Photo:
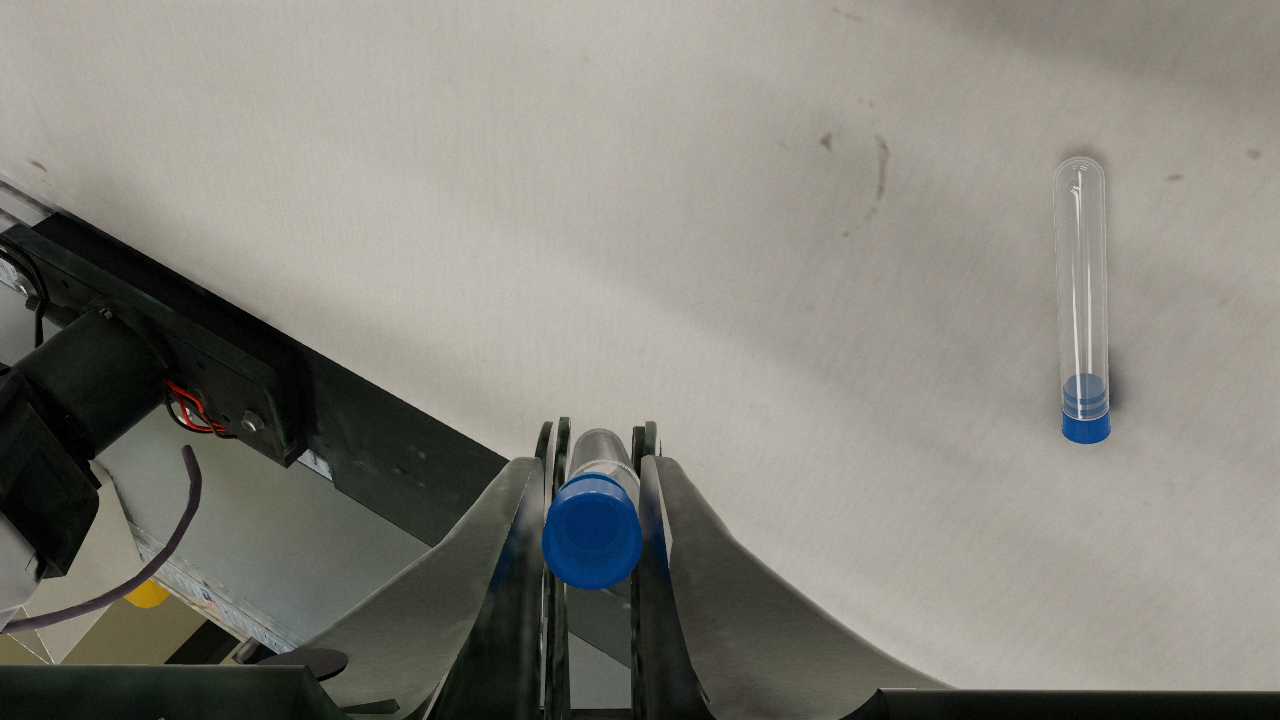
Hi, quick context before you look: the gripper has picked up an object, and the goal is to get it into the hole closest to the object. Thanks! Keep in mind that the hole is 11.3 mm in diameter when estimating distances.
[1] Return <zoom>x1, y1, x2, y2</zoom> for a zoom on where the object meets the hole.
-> <zoom>520, 400, 700, 580</zoom>
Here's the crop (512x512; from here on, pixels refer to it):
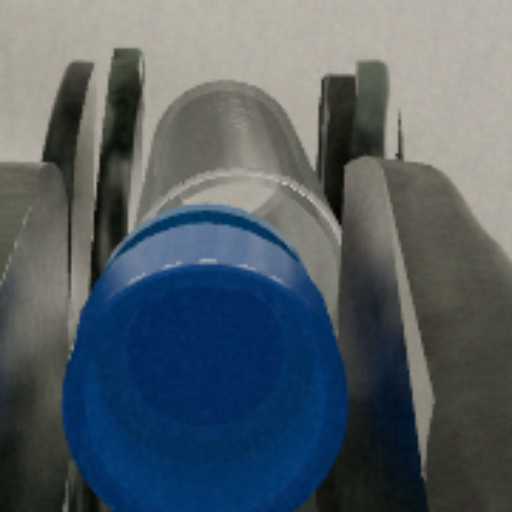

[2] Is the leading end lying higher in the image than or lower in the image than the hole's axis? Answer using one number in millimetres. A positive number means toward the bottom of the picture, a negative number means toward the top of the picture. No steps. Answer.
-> 0

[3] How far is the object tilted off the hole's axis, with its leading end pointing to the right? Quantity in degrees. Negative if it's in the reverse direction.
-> 0

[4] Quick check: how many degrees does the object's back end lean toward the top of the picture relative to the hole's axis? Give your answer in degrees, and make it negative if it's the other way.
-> -8

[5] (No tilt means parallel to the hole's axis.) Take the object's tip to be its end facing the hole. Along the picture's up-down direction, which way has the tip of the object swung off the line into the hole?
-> Upward
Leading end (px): [204, 301]
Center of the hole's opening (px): [239, 283]
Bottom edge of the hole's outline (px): [239, 392]
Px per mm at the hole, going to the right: 19.1
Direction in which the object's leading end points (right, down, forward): [-0.05, -0.13, 0.99]
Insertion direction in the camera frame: [-0.05, 0.00, 1.00]

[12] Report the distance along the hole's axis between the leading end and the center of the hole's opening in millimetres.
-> Can't tell exactly from nearly end-on: about 0 to 10 mm. A look from the side would help.
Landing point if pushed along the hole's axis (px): [204, 289]
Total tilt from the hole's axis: 8°
